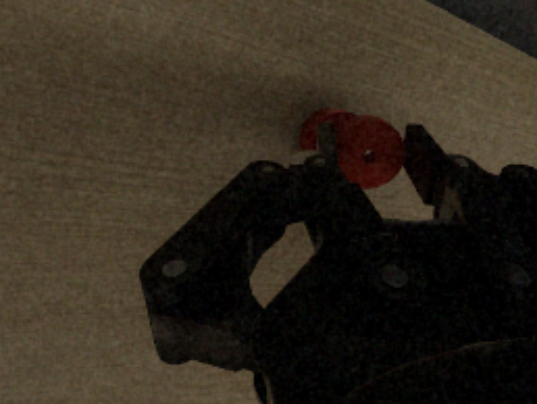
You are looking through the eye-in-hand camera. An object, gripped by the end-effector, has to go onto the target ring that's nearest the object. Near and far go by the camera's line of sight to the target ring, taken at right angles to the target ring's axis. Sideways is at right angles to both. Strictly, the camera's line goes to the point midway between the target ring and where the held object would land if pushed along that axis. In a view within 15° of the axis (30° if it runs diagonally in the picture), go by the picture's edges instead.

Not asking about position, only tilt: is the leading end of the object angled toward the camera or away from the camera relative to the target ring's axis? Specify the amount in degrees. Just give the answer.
away, 19 degrees
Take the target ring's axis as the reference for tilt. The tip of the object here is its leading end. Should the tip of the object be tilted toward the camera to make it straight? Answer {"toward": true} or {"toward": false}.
{"toward": true}
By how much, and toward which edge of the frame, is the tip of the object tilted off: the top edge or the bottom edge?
17° toward the top edge
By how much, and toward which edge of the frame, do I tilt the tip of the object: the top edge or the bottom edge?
17° toward the bottom edge
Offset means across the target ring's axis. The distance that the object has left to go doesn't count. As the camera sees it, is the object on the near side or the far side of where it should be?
the far side
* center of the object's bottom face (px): (364, 148)
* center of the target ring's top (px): (341, 144)
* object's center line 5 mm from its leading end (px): (366, 152)
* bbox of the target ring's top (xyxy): [311, 111, 369, 176]
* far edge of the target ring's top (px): (366, 154)
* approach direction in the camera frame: [-0.43, -0.20, 0.88]
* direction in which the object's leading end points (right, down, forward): [-0.03, -0.34, 0.94]
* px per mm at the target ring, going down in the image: 1.8
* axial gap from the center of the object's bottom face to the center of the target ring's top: 1.79 cm
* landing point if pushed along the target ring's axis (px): (346, 141)
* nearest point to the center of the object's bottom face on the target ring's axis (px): (359, 152)
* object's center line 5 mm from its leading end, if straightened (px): (370, 151)
